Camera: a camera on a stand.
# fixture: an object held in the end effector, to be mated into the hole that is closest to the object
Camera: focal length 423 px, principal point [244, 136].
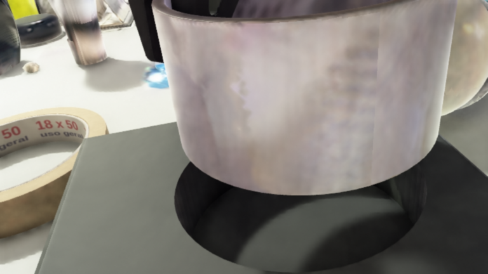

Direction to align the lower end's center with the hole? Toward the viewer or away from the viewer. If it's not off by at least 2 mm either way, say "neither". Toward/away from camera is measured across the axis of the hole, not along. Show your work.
Lower end at [303, 119], hole at [294, 176]
Gap along the axis ≈ 18.2 mm
Pushed straight in, it lands at [306, 165]
Its miss has a component of 10.7 px away from the viewer
Scale that way ≈ 1.73 px/mm
Offset = 10.7 / 1.73 = 6.2 mm
So: Toward
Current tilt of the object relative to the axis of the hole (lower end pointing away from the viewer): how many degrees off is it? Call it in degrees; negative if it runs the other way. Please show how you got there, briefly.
Lower end at [303, 119]
30 mm back along its center line: [299, 27]
If it were straight, that would be at [297, 27]
The difference has a component of 0.3 px away from the viewer
At about 1.04 px/mm, that's 0.3 / 1.04 = 0.3 mm
Its tail end leans asin(0.3 / 30) = 1° that way, so its lower end points toward the viewer
So: -1
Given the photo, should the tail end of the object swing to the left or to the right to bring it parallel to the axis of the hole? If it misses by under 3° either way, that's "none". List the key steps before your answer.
Lower end at [303, 119]
30 mm back along its center line: [299, 27]
If it were straight, that would be at [297, 27]
The difference has a component of 1.3 px to the right
At about 3.52 px/mm, that's 1.3 / 3.52 = 0.4 mm
Its tail end leans asin(0.4 / 30) = 1° that way, so its lower end points to the left
So: none
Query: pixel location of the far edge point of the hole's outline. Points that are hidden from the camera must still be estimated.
[291, 118]
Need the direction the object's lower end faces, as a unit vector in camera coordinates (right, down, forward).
[0.11, 0.86, 0.50]
